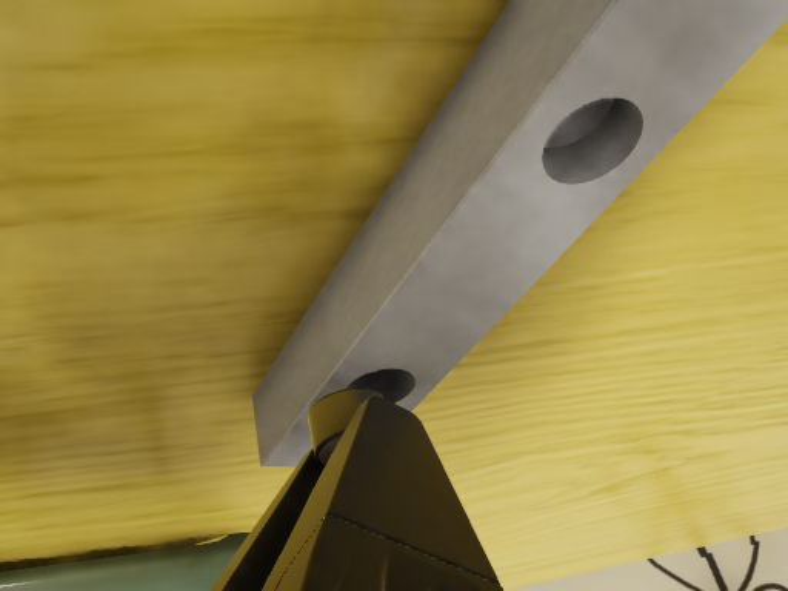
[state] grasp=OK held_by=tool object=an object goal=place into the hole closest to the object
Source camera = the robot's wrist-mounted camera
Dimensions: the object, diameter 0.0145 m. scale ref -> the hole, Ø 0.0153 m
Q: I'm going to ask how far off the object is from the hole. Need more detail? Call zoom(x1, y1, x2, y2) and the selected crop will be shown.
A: zoom(210, 180, 510, 480)
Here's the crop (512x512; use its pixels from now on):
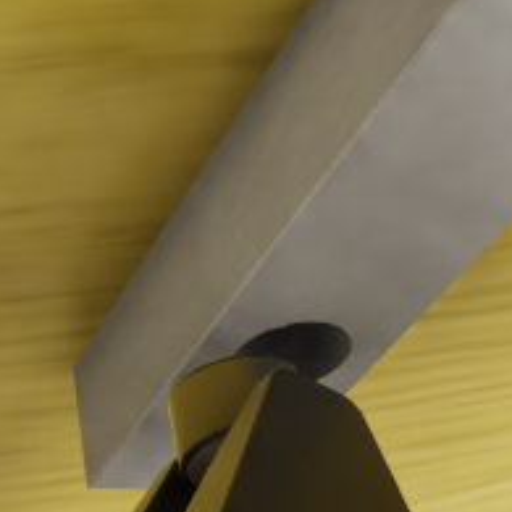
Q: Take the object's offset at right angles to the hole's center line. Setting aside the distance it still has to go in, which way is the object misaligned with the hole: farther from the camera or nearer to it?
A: Nearer
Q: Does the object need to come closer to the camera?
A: No.
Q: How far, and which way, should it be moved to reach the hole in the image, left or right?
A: 7.2 mm right
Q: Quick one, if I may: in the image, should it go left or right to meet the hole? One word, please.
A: right
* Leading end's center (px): (233, 388)
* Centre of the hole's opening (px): (290, 357)
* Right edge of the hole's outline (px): (351, 342)
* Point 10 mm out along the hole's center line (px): (309, 430)
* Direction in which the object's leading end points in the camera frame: [-0.24, -0.76, 0.61]
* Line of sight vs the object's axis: 61°
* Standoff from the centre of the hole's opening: 8.1 mm
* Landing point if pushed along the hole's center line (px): (220, 326)
